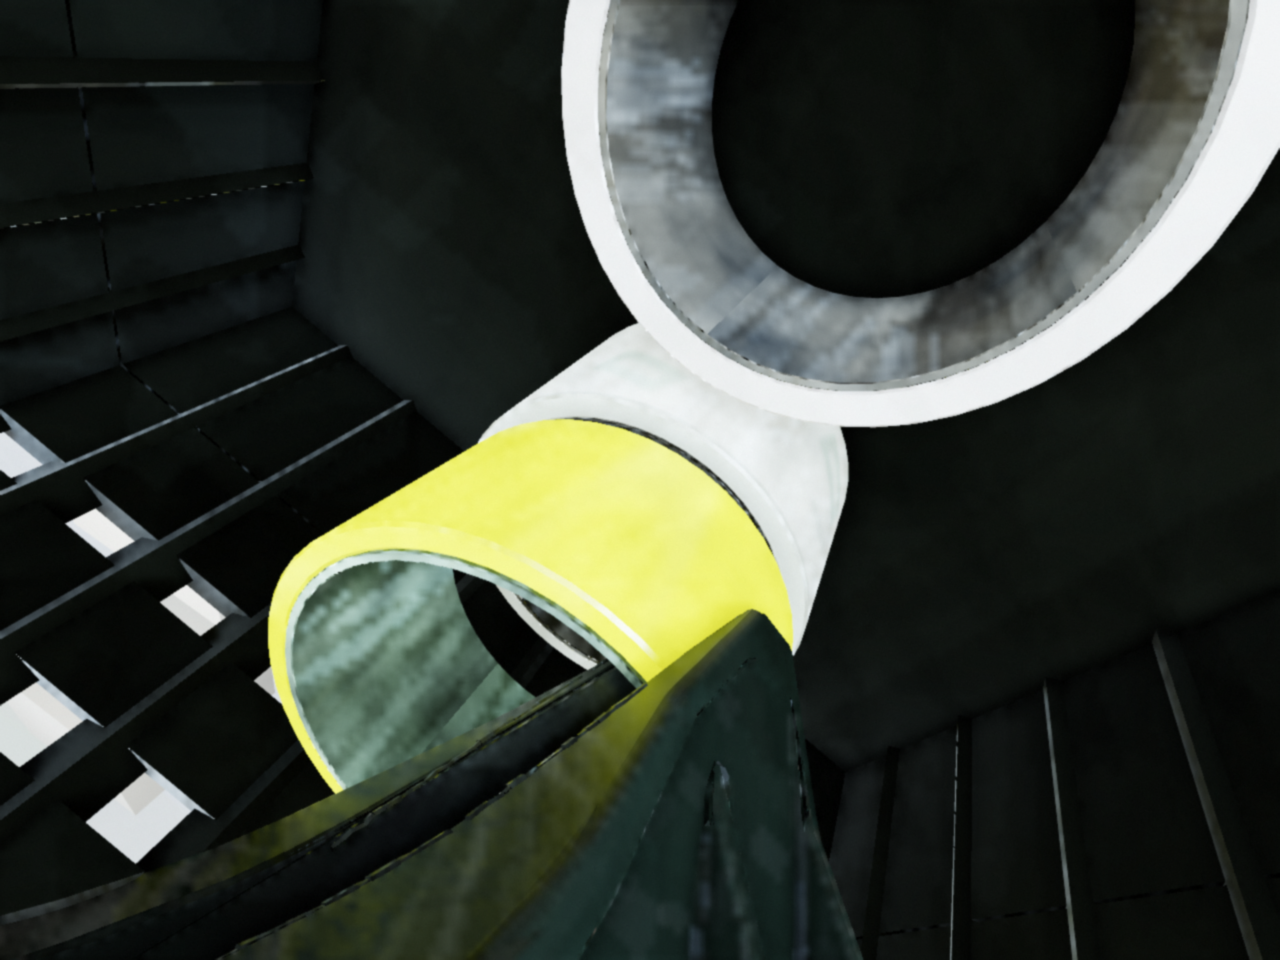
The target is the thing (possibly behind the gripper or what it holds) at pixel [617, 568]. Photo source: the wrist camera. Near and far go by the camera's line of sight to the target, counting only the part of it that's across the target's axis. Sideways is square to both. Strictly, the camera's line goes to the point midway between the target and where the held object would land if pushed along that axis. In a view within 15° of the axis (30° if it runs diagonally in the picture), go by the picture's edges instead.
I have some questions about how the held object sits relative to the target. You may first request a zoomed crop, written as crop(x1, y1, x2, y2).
crop(280, 130, 920, 770)
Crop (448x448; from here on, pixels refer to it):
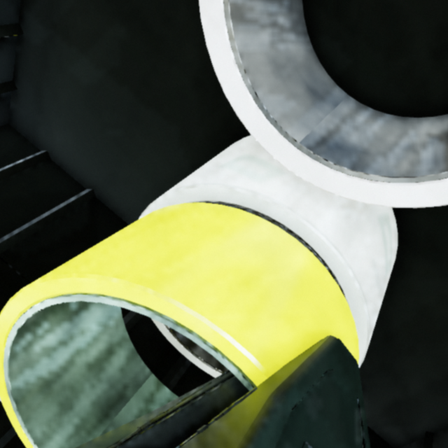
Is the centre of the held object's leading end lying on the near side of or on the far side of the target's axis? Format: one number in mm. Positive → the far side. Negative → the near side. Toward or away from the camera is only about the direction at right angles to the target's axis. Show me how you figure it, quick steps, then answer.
Leading end at (219, 333), target at (235, 306)
Gap along the axis ≈ 12.5 mm
Pushed straight on, it lands at (236, 308)
Its miss has a component of 1.1 px to the far side
Scale that way ≈ 1.92 px/mm
Offset = 1.1 / 1.92 = 0.6 mm
So: 0.6
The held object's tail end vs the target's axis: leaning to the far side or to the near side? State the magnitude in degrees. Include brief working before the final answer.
Leading end at (219, 333)
30 mm back along its center line: (171, 398)
If it were straight, that would be at (166, 407)
The difference has a component of 8.6 px to the near side
At about 1.81 px/mm, that's 8.6 / 1.81 = 4.8 mm
Its tail end leans asin(4.8 / 30) = 9° that way, so its leading end points to the far side
So: 9° to the near side
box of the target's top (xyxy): [128, 186, 368, 401]
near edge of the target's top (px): (299, 218)
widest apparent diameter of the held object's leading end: 278 px
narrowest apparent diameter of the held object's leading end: 206 px
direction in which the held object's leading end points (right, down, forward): [0.36, -0.40, 0.85]
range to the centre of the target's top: 14.7 cm
